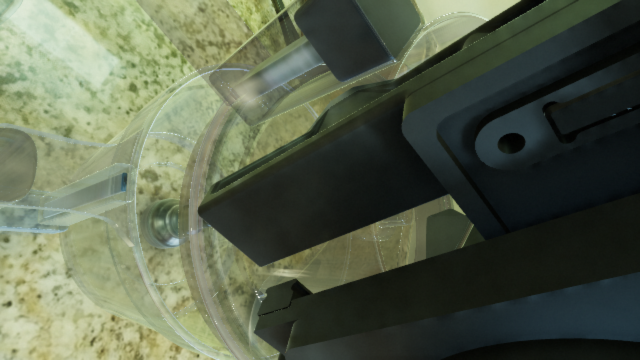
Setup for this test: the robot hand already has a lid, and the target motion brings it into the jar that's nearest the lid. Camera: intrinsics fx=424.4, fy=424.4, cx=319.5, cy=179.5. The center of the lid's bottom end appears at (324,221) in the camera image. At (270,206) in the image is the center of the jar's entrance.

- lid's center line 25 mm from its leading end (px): (352,218)
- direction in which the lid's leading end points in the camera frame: [-0.64, 0.13, 0.76]
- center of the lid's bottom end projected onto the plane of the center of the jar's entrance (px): (271,227)
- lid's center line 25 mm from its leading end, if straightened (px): (357,217)

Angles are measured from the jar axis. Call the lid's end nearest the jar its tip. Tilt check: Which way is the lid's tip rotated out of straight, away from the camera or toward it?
The tip is rotated 12° away from the camera.

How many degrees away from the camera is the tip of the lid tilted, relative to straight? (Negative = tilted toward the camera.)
12°

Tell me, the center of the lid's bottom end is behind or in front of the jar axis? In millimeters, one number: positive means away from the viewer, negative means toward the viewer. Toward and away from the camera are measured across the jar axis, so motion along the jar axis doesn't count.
-1
